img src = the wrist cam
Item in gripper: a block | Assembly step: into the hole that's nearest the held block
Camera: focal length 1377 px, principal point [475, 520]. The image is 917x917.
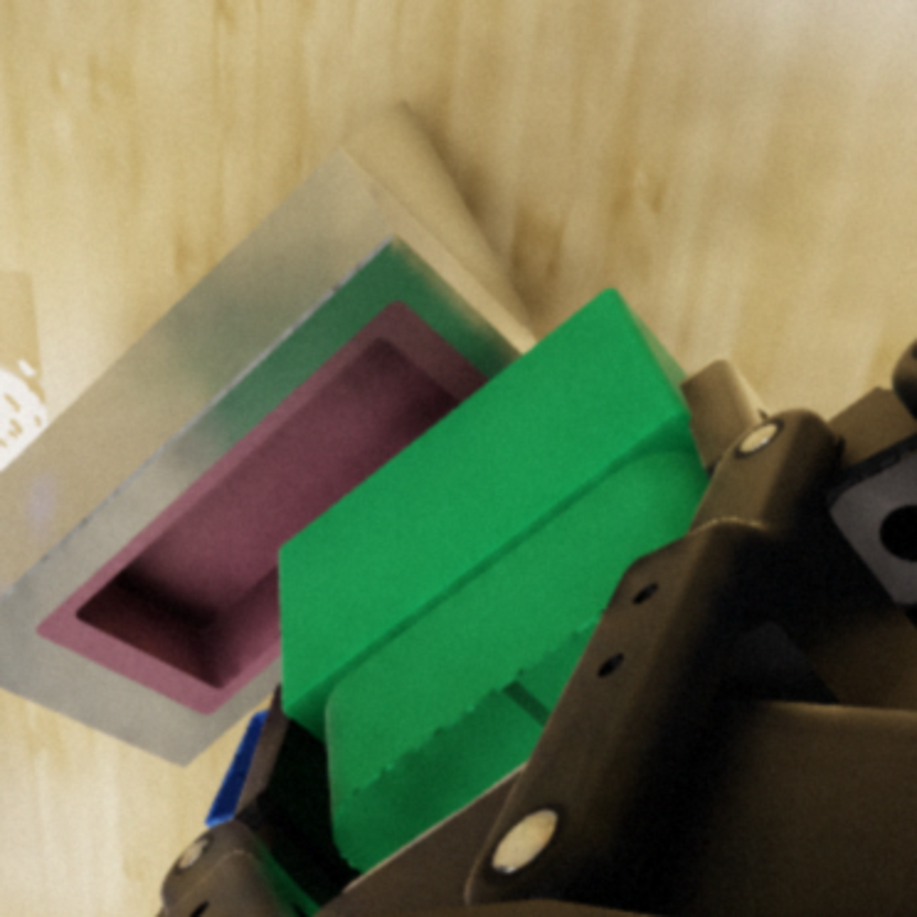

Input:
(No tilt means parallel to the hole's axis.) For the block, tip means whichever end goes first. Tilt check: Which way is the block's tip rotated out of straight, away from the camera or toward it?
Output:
The tip is rotated 14° away from the camera.

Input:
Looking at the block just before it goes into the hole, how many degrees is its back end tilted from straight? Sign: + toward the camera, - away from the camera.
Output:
+14°

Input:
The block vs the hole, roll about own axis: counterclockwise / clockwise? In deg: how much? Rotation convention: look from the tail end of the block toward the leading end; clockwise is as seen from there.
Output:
1 degree clockwise

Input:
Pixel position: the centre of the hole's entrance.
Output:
[293, 527]

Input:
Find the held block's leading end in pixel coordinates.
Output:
[504, 490]

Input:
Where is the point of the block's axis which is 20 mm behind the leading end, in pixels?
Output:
[526, 564]

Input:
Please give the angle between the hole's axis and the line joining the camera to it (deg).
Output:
43

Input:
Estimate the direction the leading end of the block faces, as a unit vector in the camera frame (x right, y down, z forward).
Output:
[-0.13, -0.52, 0.84]

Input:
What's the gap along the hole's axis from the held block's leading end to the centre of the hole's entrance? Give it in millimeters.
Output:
13 mm

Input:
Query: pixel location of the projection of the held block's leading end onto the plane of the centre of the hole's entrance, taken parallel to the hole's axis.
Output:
[474, 439]
